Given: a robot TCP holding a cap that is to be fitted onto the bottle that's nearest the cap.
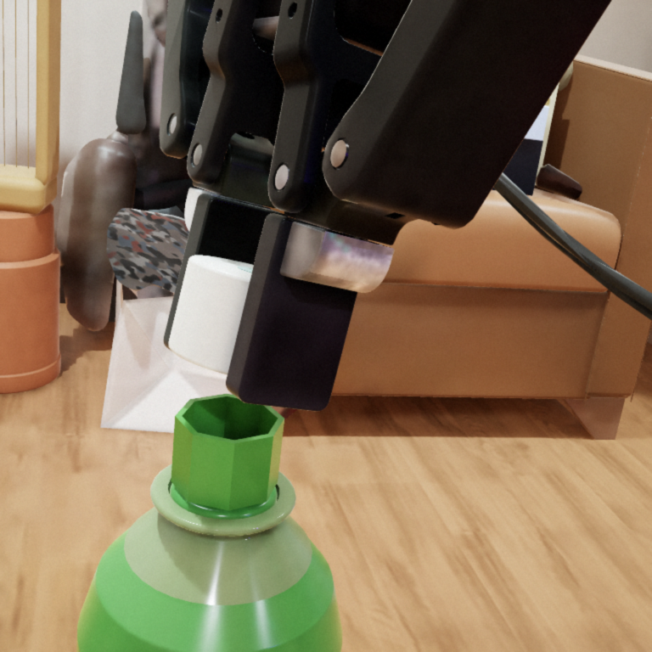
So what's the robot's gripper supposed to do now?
Swing the cap's rear end 9° left and 11° to the near side, pivoting on its bottom. Then slide it straight on.
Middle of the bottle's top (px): (230, 417)
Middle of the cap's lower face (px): (234, 362)
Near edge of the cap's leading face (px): (235, 378)
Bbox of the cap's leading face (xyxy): [167, 341, 299, 384]
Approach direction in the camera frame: [-0.11, 0.93, 0.35]
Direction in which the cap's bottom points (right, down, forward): [-0.26, 0.96, 0.14]
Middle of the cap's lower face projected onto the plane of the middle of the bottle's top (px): (229, 418)
